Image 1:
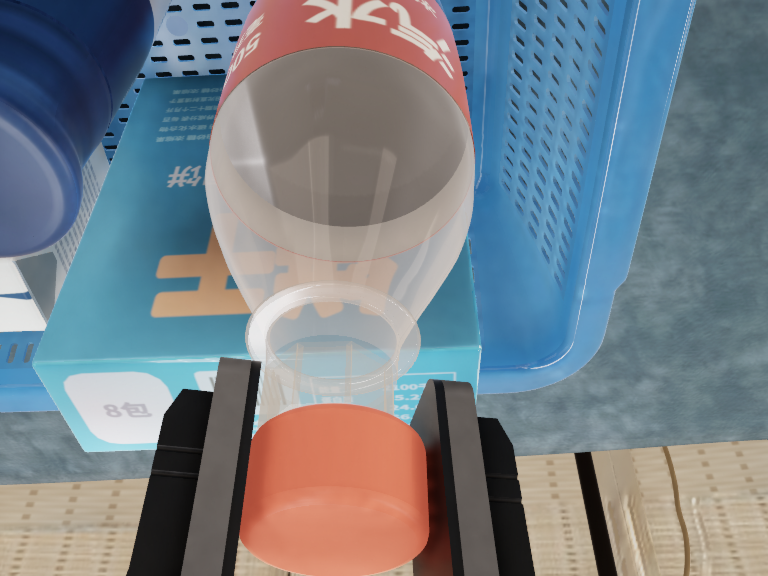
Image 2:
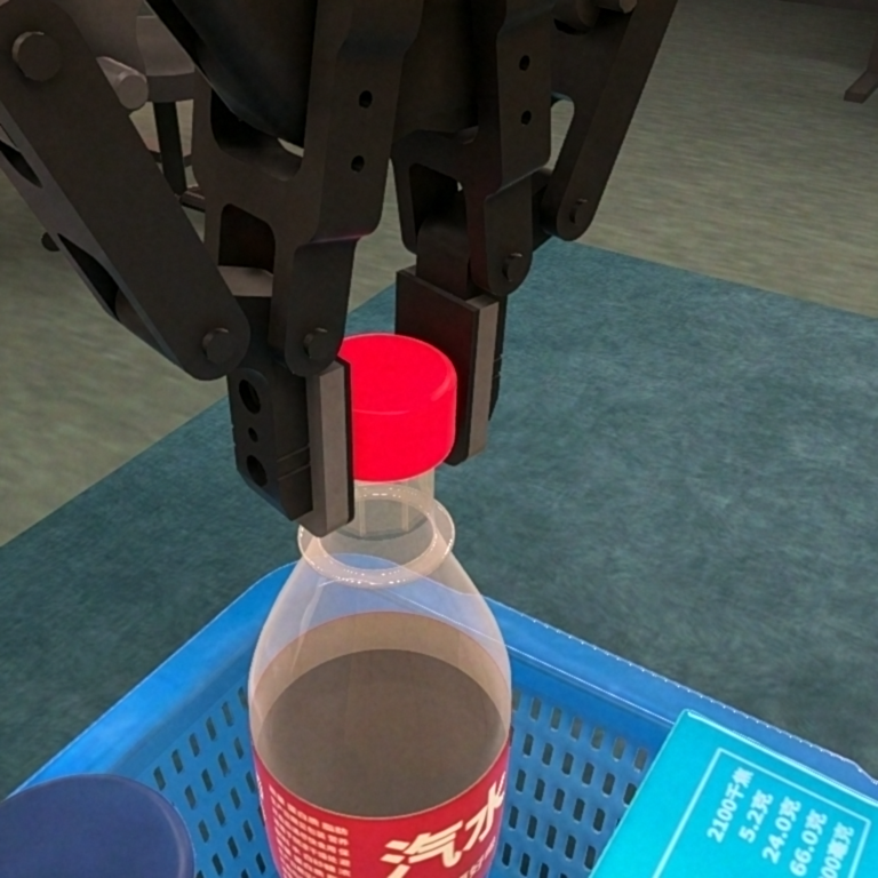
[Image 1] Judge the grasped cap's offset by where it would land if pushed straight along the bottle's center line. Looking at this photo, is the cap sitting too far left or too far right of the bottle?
It's sitting too far right.
